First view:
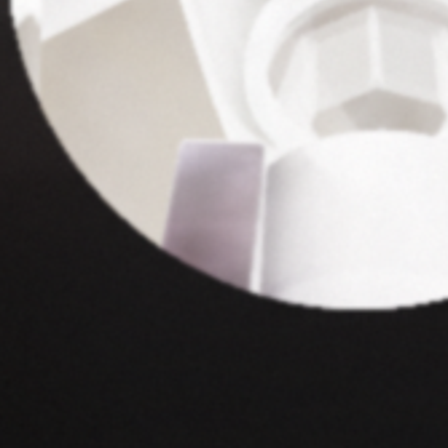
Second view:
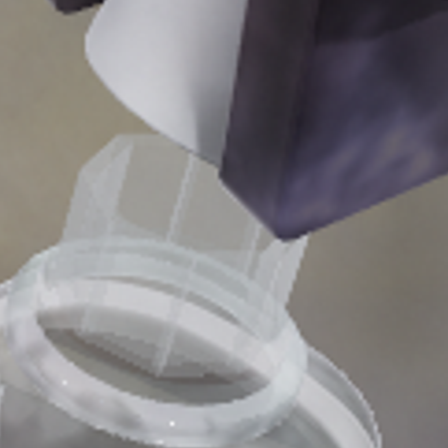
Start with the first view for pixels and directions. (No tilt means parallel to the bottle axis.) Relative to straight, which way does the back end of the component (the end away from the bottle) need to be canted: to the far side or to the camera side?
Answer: Camera side

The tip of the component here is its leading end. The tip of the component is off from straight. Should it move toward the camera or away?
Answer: away

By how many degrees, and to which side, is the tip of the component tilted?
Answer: 3° to the right

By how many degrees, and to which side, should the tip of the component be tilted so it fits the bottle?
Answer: 3° to the left

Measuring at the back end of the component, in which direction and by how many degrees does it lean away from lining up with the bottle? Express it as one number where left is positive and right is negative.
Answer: +3°
